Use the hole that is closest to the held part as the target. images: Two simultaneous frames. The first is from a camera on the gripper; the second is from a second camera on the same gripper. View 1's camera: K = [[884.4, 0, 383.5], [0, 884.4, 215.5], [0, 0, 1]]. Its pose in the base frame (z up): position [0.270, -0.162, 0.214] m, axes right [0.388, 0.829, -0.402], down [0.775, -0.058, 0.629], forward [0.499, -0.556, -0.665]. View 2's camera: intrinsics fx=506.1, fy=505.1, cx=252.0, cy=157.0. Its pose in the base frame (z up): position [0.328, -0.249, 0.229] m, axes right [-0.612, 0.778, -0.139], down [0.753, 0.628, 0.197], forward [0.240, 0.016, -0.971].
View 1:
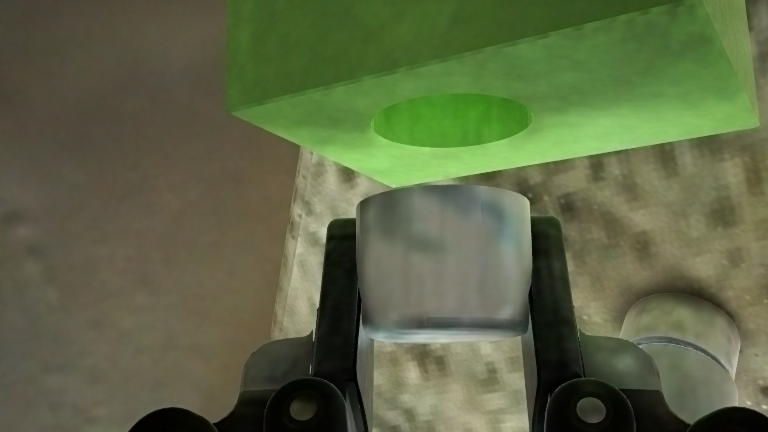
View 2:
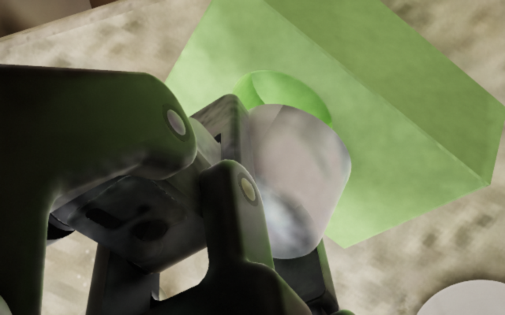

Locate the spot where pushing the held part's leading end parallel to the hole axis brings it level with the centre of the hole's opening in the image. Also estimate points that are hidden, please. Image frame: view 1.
(438, 93)

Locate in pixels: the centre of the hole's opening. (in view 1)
(451, 123)

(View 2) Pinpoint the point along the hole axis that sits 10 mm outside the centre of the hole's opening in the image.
(266, 137)

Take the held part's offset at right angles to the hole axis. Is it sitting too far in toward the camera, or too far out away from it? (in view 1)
Too far in toward the camera

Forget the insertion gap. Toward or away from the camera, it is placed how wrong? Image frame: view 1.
Too much toward the camera

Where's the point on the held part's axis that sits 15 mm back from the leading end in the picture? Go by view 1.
(444, 291)

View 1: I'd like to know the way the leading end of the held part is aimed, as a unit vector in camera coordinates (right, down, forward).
[-0.01, -0.97, 0.24]

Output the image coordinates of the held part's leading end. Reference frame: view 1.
(442, 207)

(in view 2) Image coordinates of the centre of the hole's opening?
(280, 114)

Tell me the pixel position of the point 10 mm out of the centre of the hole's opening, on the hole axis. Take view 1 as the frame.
(453, 170)

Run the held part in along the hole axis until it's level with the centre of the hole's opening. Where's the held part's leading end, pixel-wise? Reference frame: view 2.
(322, 98)

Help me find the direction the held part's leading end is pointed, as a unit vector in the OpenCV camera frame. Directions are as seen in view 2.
[0.43, -0.69, 0.59]

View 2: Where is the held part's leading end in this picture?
(291, 152)

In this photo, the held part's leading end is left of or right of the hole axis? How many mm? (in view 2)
8 mm right

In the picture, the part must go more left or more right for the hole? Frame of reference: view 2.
More left
